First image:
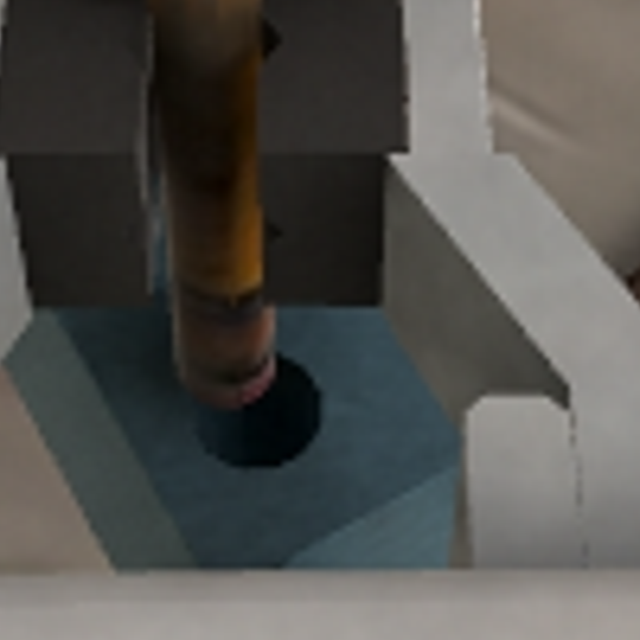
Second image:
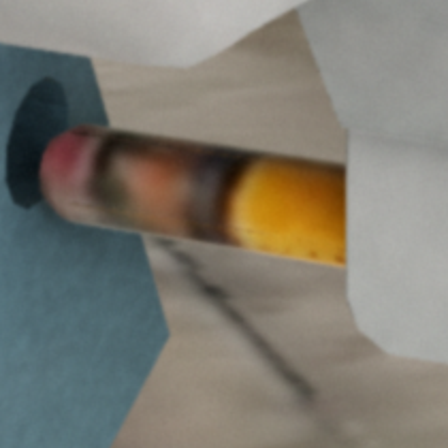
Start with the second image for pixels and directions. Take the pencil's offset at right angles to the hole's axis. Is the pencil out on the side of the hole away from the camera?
Yes

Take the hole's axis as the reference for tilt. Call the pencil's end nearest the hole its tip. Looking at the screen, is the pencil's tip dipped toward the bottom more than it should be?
Yes

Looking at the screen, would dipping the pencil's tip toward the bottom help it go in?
No

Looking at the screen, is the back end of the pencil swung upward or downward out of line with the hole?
upward

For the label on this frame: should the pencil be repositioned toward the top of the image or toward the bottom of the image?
Top

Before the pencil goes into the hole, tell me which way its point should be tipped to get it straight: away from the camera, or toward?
Toward
